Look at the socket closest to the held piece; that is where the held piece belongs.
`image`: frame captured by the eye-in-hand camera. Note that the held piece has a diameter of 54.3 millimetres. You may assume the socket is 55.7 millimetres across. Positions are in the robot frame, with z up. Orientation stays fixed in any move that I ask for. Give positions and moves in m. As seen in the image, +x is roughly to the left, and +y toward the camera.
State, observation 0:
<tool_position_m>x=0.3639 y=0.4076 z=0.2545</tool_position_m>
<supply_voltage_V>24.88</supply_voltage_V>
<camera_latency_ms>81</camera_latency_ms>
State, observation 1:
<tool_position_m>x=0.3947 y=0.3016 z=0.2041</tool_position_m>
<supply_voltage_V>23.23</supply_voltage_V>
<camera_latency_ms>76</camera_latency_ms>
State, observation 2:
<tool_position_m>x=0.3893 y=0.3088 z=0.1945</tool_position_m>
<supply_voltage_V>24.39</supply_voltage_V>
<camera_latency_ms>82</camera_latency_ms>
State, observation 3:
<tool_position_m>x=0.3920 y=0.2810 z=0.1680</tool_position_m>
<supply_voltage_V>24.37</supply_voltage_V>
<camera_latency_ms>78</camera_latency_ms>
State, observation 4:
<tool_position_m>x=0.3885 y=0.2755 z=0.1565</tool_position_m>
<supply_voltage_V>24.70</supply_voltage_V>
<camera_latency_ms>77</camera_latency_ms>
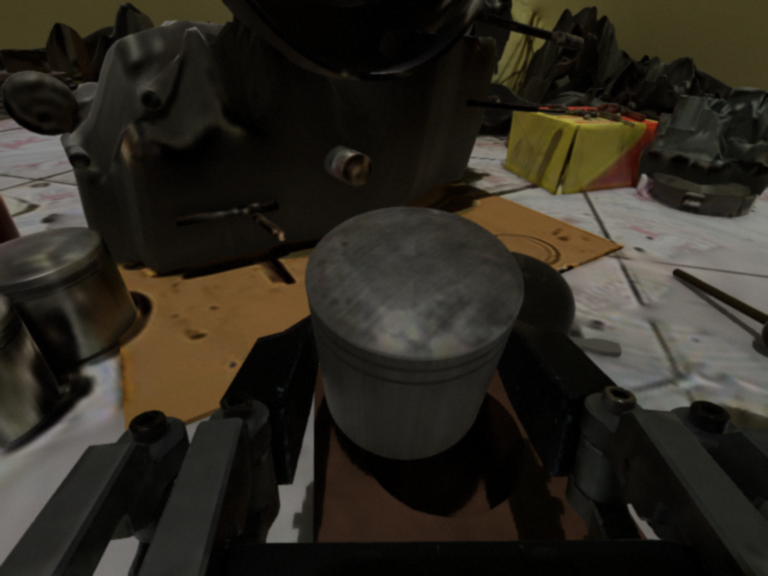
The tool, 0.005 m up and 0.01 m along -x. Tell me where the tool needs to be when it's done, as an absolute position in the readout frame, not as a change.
x=0.3785 y=0.2755 z=0.1615

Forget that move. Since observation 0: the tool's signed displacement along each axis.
x=0.0246 y=-0.1321 z=-0.0980

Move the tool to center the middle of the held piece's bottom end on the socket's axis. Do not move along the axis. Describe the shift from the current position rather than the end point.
x=-0.0139 y=0.0113 z=0.0000
